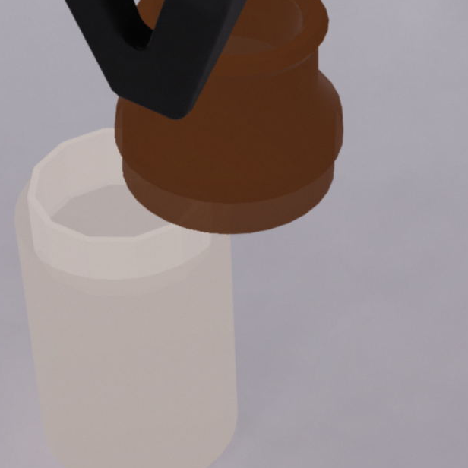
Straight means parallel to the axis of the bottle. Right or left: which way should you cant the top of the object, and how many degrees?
Left, 3 degrees
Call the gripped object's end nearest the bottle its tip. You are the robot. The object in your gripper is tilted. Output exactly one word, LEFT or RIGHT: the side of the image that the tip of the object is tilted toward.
LEFT
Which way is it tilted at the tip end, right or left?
left
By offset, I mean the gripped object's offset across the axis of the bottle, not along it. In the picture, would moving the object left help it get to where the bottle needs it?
Yes
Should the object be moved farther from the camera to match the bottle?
Yes
